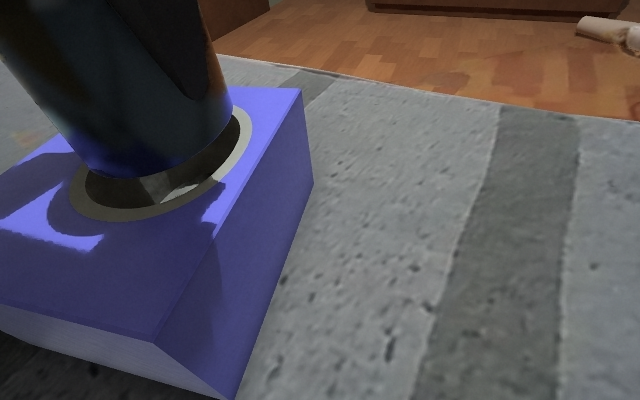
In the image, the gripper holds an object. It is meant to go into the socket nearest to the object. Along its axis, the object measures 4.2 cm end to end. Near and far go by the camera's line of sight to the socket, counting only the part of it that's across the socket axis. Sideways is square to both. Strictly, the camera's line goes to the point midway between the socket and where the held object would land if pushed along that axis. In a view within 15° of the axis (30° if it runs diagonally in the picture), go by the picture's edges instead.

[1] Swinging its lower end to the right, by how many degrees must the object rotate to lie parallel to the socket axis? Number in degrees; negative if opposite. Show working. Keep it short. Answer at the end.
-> Lower end at (165, 126)
20 mm back along its center line: (117, 37)
If it were straight, that would be at (118, 37)
The difference has a component of 1.4 px to the left
At about 5.61 px/mm, that's 1.4 / 5.61 = 0.2 mm
Its tail end leans asin(0.2 / 20) = 1° that way, so its lower end points to the right
Answer: -1
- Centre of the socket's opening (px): (168, 148)
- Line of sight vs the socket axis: 60°
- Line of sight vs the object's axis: 64°
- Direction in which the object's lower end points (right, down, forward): [0.10, 0.69, 0.72]
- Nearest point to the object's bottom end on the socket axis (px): (157, 129)
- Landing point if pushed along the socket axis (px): (175, 146)
